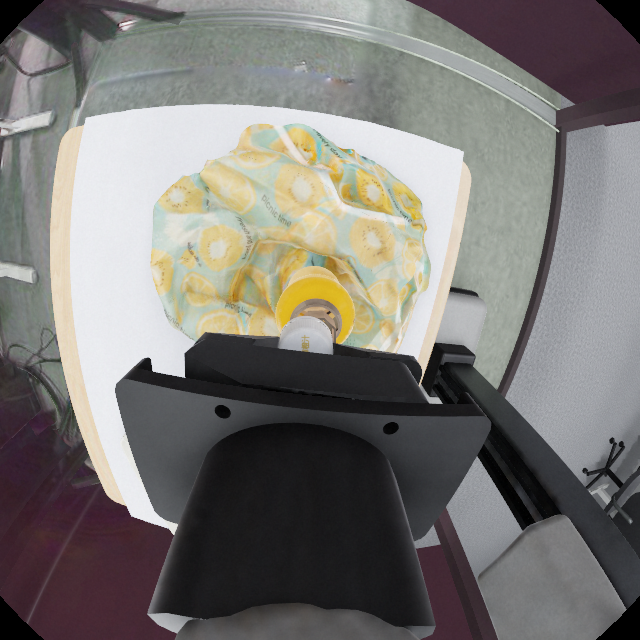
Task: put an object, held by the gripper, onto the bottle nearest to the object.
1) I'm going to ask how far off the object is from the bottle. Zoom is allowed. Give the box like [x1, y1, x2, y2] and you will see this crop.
[260, 270, 380, 390]
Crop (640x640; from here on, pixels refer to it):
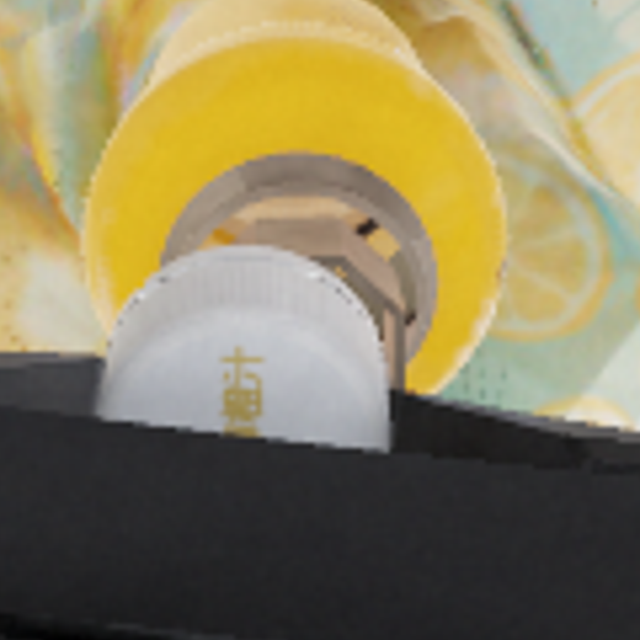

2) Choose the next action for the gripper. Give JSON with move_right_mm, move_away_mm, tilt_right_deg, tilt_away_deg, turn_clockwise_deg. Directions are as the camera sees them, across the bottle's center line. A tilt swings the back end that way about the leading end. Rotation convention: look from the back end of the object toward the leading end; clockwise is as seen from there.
{"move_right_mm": 6.6, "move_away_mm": 0.6, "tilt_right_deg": 0, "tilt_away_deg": -1, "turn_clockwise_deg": 0}
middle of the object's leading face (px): [244, 376]
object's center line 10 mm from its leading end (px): [242, 414]
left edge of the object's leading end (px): [104, 377]
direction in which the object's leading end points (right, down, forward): [-0.03, -0.34, 0.94]
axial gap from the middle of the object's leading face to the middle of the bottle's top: 7 mm
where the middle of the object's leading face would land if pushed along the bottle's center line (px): [244, 352]
